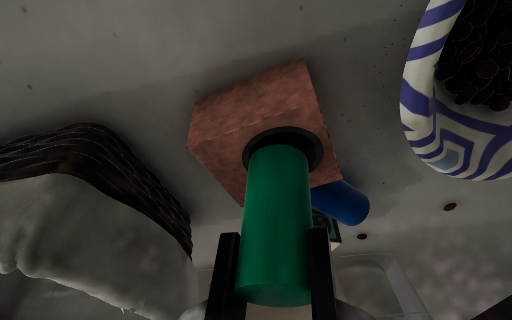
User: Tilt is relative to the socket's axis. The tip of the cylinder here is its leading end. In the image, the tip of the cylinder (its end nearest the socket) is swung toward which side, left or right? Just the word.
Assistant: right
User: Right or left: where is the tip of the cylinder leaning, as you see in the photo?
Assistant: right
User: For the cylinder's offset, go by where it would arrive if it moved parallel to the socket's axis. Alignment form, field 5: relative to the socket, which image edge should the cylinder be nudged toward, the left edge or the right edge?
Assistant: Right edge
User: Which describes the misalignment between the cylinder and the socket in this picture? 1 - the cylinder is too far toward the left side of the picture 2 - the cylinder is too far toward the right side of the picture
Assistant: 1
